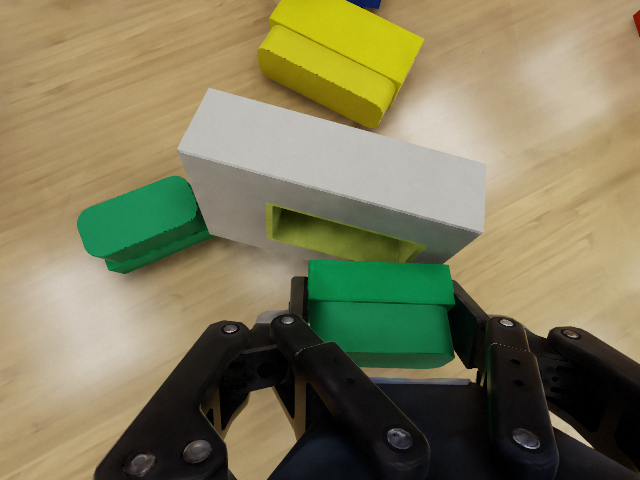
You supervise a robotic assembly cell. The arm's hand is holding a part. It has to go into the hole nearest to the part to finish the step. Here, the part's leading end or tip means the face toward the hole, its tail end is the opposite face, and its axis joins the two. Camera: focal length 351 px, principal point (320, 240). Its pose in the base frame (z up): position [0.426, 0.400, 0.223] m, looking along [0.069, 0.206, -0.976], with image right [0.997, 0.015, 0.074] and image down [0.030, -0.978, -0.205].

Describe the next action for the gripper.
Swing the part's tail end 12 degrees left and 6 degrees away from the camera, pivoting on its leading end. Roll it 6 degrees clockwise, as seen from its tail end. Move the part 19.3 mm left and 6.9 mm toward the camera. Then guide it straight in.

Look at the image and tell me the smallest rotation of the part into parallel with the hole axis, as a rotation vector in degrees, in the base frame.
[7, -4, -11]

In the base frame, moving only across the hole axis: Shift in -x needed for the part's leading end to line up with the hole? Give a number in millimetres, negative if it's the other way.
19.3

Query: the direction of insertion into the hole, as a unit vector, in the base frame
[0.23, 0.95, -0.22]

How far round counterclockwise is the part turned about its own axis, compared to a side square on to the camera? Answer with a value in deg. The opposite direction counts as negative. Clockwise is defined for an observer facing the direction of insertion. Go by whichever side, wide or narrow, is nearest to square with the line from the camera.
-11

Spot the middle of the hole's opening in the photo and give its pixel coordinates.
(339, 241)

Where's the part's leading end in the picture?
(373, 276)

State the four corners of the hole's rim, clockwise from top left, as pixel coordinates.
(272, 205), (420, 245), (394, 271), (272, 238)

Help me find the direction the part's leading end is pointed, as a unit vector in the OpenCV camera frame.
[0.02, -0.85, 0.52]

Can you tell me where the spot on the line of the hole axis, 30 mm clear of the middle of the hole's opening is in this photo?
(325, 300)

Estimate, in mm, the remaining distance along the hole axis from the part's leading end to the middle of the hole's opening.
11.4 mm

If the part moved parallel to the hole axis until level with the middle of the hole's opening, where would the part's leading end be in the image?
(377, 255)
